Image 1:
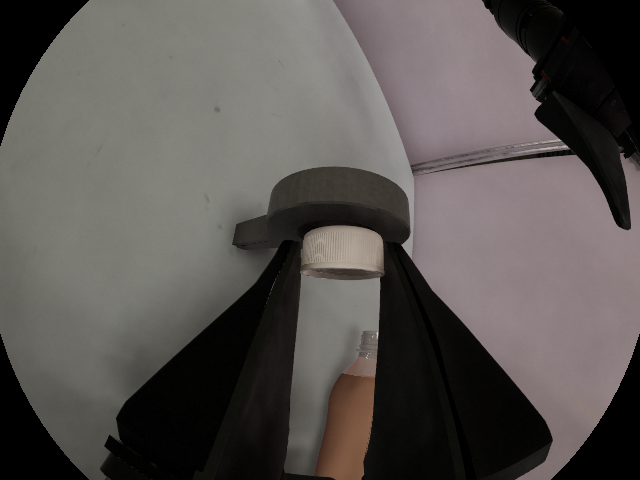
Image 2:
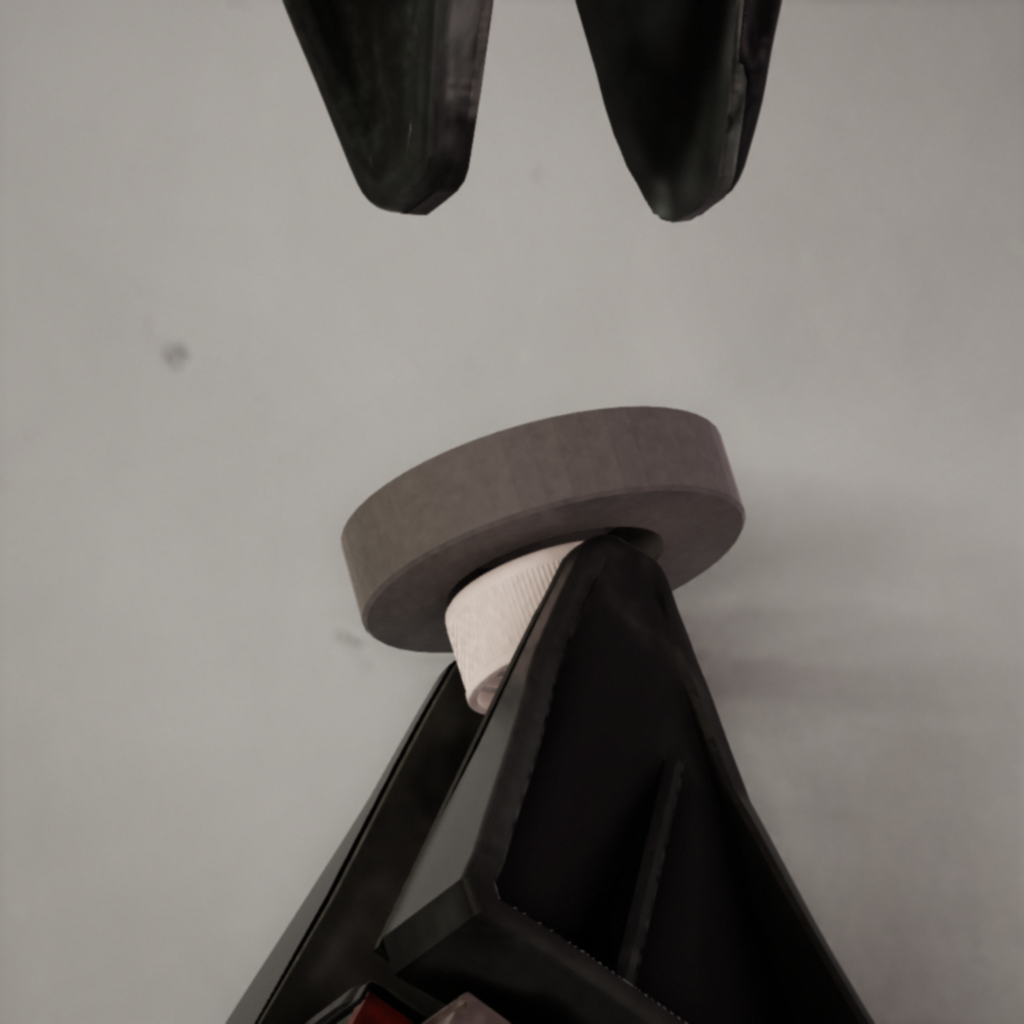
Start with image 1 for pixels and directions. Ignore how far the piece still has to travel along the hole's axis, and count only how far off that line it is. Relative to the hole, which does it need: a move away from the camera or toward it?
away

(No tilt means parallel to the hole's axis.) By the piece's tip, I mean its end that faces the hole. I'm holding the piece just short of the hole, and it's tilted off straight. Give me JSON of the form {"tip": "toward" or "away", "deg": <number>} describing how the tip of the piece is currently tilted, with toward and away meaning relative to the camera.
{"tip": "toward", "deg": 2}

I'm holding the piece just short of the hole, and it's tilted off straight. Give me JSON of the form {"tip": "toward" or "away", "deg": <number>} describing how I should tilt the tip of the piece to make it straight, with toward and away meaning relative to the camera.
{"tip": "away", "deg": 2}

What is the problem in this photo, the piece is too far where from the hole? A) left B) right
B

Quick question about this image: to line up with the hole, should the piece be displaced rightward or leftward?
It should be displaced leftward.

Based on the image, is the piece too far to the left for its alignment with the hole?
No

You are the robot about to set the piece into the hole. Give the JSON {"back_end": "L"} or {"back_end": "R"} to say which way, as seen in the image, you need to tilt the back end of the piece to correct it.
{"back_end": "L"}
